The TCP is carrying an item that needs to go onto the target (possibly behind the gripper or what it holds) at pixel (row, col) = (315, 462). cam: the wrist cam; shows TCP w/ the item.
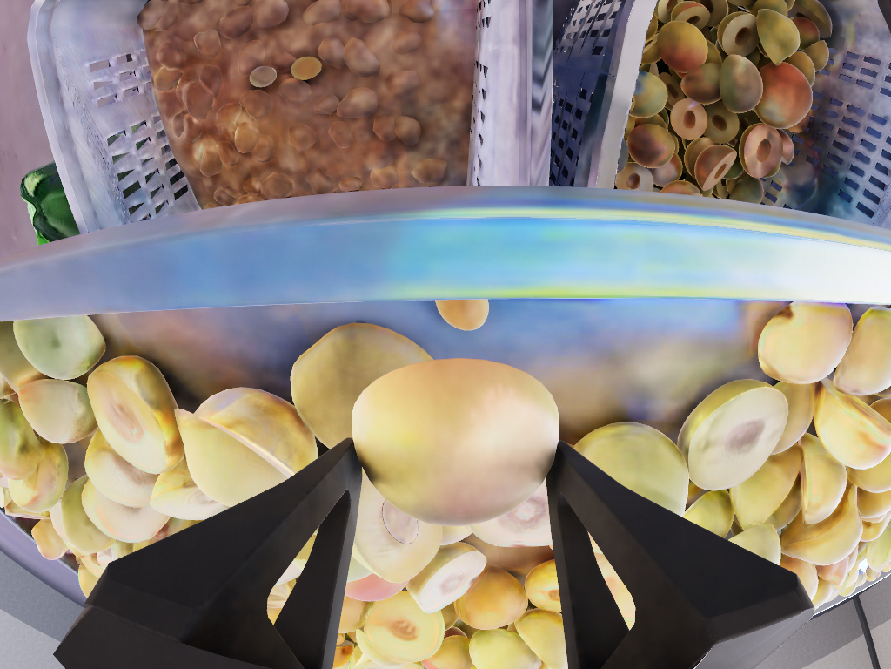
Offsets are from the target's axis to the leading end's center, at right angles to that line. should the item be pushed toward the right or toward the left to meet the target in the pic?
toward the right

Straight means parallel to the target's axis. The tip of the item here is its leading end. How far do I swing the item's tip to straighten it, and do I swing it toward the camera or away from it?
4.8°, away from the camera

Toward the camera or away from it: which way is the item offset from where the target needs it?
Away

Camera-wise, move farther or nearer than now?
Nearer

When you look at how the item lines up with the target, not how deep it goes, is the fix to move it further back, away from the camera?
No
